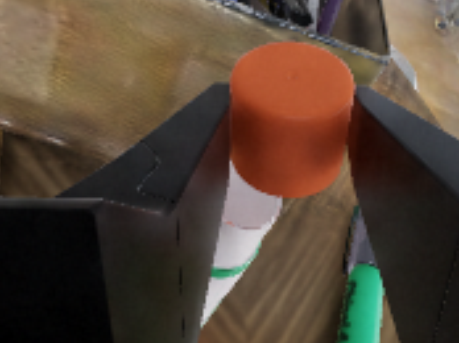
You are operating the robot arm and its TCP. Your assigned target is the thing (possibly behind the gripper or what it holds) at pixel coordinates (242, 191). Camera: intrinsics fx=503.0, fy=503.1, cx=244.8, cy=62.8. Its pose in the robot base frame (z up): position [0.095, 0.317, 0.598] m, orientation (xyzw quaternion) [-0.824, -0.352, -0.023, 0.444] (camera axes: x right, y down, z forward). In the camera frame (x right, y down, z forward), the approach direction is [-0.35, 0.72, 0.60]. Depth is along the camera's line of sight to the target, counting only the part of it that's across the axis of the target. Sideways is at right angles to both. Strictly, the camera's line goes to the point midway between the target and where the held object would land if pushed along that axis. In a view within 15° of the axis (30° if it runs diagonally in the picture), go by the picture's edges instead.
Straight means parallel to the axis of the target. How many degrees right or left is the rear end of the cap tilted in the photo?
19° left.

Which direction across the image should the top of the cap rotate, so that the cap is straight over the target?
Right

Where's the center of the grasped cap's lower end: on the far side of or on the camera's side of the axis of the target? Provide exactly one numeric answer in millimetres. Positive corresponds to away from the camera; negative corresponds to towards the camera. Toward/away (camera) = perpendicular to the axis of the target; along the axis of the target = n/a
-5.7

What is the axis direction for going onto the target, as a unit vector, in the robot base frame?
[0.00, 0.00, -1.00]

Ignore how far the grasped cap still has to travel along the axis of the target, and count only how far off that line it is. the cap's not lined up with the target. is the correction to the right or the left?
to the left

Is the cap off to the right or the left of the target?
It's off to the right.

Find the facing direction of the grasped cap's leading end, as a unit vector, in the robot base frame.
[0.30, 0.18, -0.94]

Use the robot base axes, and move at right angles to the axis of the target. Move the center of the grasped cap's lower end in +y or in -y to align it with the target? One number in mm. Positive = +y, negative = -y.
4.9
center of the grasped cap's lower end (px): (286, 152)
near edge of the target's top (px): (223, 221)
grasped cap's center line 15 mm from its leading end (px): (289, 104)
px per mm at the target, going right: 3.7
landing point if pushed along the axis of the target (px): (245, 214)
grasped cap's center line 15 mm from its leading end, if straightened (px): (314, 109)
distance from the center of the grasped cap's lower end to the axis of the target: 6.9 mm
